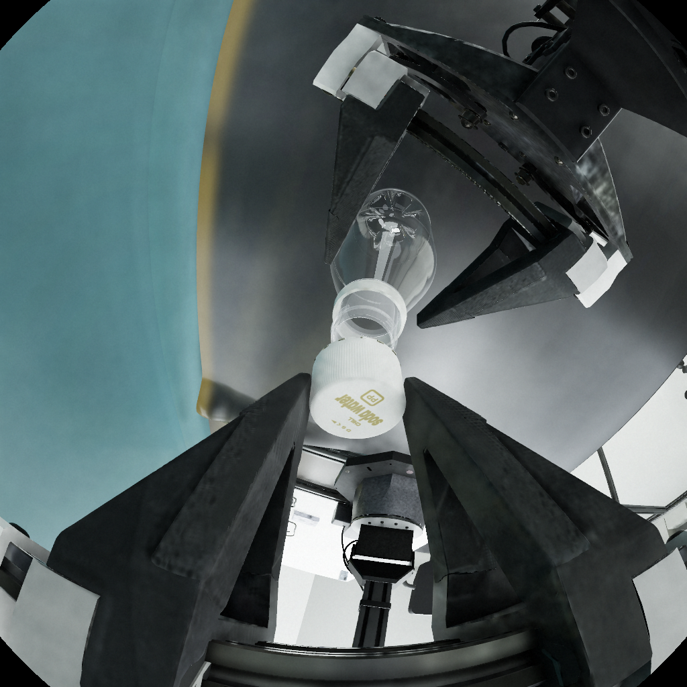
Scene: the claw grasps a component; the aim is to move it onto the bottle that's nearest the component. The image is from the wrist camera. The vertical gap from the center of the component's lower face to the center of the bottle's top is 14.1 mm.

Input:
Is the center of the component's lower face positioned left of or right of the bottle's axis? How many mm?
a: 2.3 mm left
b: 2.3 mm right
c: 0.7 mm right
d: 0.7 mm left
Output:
c
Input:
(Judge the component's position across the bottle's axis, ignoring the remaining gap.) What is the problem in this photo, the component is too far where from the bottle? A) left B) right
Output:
B
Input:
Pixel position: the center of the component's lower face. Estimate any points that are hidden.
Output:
[356, 371]
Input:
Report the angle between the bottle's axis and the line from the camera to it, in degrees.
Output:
37 degrees
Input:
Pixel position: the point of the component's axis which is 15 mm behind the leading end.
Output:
[357, 404]
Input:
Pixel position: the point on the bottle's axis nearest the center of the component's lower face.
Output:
[355, 366]
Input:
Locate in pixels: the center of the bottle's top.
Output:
[362, 342]
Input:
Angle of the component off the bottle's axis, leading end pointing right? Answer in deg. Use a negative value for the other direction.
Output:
-11
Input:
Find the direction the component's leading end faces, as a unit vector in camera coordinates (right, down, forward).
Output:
[0.01, -0.60, 0.80]
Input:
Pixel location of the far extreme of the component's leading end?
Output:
[348, 401]
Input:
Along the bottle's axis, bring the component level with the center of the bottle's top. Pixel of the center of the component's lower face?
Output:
[362, 347]
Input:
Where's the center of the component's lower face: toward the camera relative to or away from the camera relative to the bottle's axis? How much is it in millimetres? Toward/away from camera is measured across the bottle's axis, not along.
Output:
Away, 2.3 mm
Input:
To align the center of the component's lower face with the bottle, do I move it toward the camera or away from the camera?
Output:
Toward
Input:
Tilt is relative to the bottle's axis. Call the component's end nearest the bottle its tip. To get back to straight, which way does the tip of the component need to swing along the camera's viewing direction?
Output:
Toward the camera
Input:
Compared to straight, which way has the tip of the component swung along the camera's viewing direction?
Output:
Away from the camera
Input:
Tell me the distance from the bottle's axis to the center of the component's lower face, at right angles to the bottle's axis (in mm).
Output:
2.4 mm
